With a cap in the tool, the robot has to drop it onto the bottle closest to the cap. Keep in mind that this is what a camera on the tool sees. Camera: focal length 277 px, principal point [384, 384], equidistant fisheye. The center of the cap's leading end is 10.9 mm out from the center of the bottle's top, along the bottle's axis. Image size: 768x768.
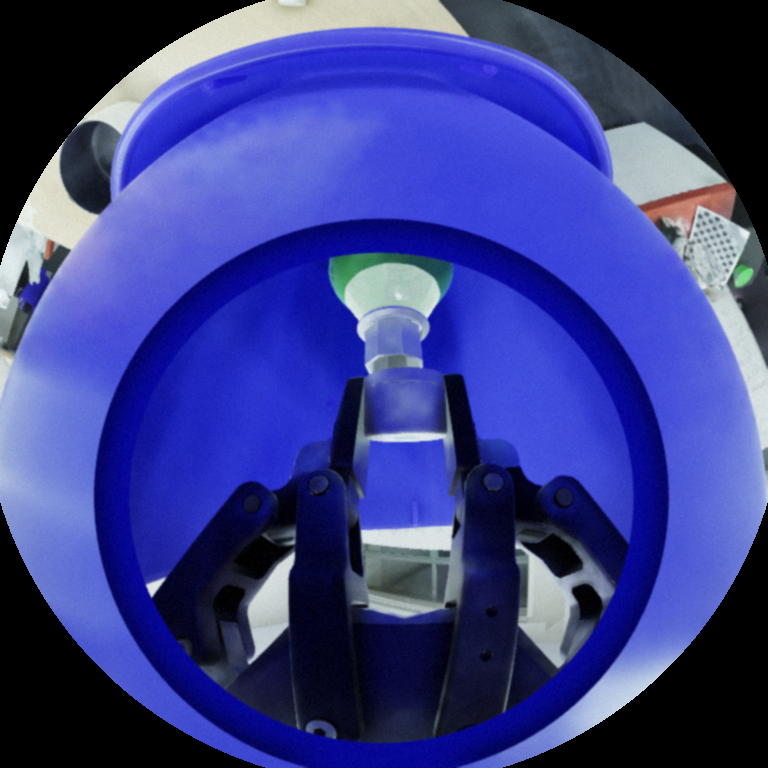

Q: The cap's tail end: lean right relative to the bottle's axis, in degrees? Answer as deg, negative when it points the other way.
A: -1
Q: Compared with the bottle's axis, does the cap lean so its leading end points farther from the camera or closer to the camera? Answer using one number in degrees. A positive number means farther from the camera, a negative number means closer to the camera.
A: -6
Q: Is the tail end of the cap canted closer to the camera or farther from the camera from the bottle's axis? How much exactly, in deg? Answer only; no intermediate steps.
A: 6° farther
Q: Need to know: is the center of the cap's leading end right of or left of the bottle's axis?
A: Right
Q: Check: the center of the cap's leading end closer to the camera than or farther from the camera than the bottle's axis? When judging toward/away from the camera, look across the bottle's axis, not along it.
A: Closer
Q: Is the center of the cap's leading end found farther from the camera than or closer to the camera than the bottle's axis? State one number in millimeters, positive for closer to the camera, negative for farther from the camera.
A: 10.9
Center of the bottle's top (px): [394, 367]
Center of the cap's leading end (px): [404, 380]
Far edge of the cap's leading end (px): [404, 391]
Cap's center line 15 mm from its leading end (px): [406, 421]
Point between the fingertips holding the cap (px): [405, 393]
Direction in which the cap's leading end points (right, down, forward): [-0.01, -0.95, 0.30]
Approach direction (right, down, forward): [-0.01, -0.92, 0.40]
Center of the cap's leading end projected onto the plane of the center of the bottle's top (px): [403, 354]
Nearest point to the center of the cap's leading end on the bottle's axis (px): [395, 392]
